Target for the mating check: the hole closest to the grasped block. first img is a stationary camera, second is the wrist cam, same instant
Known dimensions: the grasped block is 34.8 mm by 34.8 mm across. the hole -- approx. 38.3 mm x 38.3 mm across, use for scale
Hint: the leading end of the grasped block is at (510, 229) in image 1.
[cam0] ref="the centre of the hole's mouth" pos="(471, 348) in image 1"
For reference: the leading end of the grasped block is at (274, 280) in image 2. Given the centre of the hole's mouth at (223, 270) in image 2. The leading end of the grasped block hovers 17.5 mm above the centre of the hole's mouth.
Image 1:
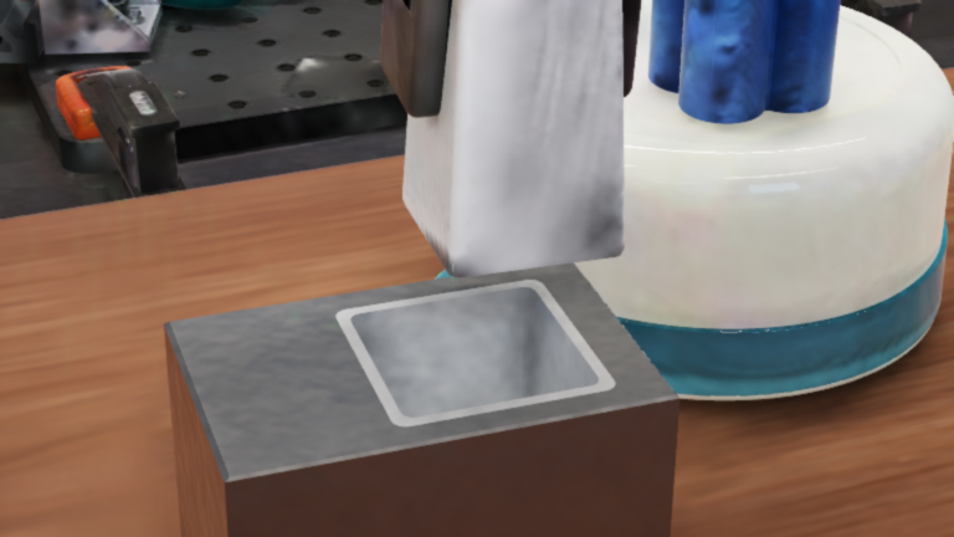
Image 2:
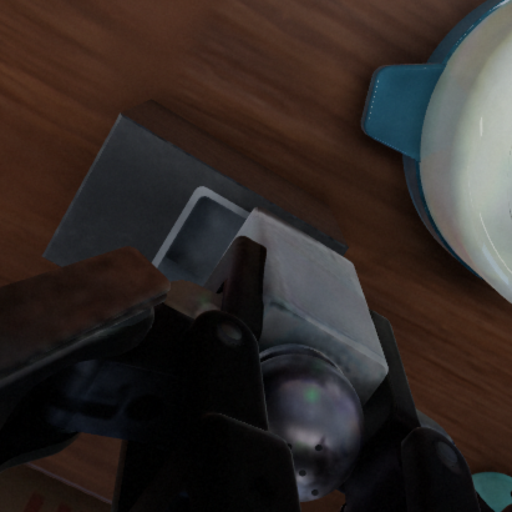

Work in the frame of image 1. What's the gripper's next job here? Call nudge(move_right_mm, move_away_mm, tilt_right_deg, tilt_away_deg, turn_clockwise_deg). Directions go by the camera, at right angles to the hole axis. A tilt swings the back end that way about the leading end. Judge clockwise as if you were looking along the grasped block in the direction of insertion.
nudge(-7.2, -15.2, 0, -2, -1)
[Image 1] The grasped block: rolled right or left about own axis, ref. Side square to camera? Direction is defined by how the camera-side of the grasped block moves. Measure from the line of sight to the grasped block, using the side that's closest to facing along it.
Right
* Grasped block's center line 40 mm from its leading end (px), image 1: (516, 33)
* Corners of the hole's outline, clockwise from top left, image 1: (347, 315), (531, 285), (603, 383), (404, 419)
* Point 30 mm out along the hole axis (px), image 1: (472, 208)
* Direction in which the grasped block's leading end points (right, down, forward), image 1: [-0.02, 0.88, 0.47]
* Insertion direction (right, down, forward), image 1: [-0.01, 0.87, 0.49]
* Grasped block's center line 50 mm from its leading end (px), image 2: (287, 372)
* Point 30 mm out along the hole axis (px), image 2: (216, 311)
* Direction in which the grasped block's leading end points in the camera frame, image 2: [-0.01, -0.22, 0.98]
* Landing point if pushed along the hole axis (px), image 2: (272, 259)
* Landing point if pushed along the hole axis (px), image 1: (509, 308)
